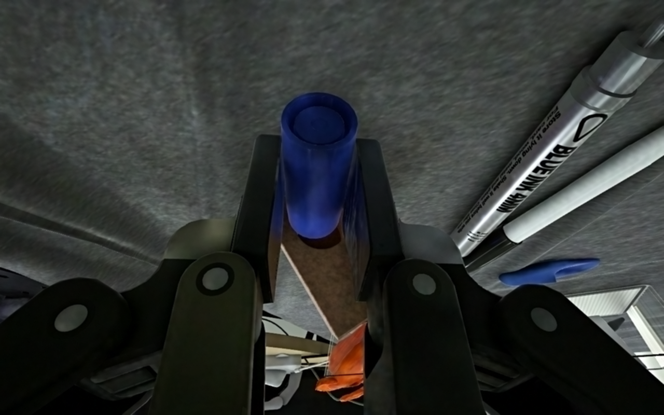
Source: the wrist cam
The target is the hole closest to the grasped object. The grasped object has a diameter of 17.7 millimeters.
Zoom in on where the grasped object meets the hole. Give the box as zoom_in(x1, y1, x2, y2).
zoom_in(220, 90, 410, 280)
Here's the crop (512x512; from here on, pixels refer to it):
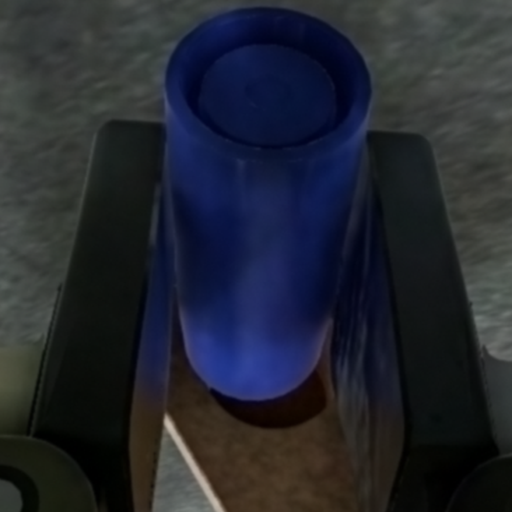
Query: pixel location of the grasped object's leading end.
(253, 339)
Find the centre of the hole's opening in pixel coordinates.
(273, 357)
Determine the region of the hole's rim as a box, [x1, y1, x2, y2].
[201, 289, 345, 428]
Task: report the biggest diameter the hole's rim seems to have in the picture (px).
144
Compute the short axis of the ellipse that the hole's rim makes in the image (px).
138
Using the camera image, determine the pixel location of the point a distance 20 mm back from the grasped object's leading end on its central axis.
(258, 254)
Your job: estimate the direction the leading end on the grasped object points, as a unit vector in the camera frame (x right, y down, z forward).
[-0.08, 0.47, 0.88]
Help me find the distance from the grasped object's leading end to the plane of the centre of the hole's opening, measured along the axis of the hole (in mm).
8.3
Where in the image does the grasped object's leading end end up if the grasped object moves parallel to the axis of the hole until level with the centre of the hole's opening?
(252, 356)
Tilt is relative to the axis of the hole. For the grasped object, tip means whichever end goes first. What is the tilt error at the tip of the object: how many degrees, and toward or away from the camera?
10.0° toward the camera
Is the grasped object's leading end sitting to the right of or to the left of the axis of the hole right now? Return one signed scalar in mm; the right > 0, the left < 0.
-2.8
